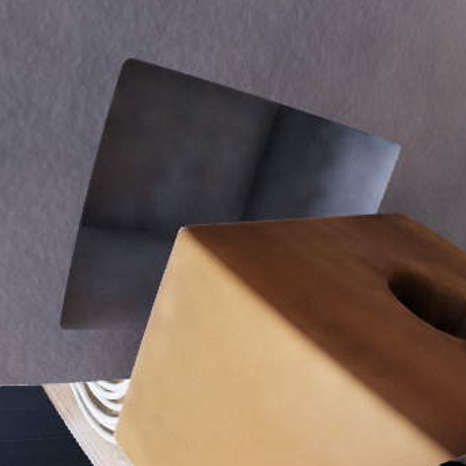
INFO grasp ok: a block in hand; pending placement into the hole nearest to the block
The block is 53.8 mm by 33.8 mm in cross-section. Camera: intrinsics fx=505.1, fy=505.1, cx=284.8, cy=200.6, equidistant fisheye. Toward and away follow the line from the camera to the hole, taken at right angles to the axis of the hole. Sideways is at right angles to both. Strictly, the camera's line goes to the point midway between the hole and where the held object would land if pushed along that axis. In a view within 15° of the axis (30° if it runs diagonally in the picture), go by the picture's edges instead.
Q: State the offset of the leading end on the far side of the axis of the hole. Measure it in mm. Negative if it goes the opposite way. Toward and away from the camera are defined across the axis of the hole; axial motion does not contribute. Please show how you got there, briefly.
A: Leading end at [277, 309], hole at [257, 223]
Gap along the axis ≈ 9.2 mm
Pushed straight in, it lands at [244, 281]
Its miss has a component of 24.9 px away from the camera
Scale that way ≈ 4.33 px/mm
Offset = 24.9 / 4.33 = 5.8 mm
=> +5.8

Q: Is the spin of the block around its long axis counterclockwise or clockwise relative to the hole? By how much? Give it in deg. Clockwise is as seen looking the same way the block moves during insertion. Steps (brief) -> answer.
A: Across its leading end, its midline runs from [240, 385] to [322, 214]
Matched to the hole, that would run from [237, 387] to [325, 214]
So it's rolled about 3° counterclockwise
=> 3 deg counterclockwise

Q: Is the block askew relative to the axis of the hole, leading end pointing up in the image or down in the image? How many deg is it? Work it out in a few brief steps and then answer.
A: Leading end at [277, 309]
30 mm back along its center line: [431, 436]
If it were straight, that would be at [426, 428]
The difference has a component of 6.9 px down in the image
At about 7.8 px/mm, that's 6.9 / 7.8 = 0.9 mm
Its tail end leans asin(0.9 / 30) = 2° that way, so its leading end points up in the image
=> 2 deg up

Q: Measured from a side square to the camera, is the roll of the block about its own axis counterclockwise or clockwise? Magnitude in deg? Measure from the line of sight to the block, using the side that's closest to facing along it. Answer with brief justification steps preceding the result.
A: Across its leading end, its midline runs from [240, 385] to [322, 214]
Square to the camera, that would run from [205, 389] to [347, 227]
So it's rolled about 33° counterclockwise
=> 33 deg counterclockwise

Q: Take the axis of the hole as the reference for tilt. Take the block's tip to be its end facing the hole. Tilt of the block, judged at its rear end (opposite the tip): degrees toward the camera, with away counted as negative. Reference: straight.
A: -13°
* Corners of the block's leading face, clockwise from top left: [173, 222], [402, 209], [327, 349], [107, 434]
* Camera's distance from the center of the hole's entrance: 8.0 cm
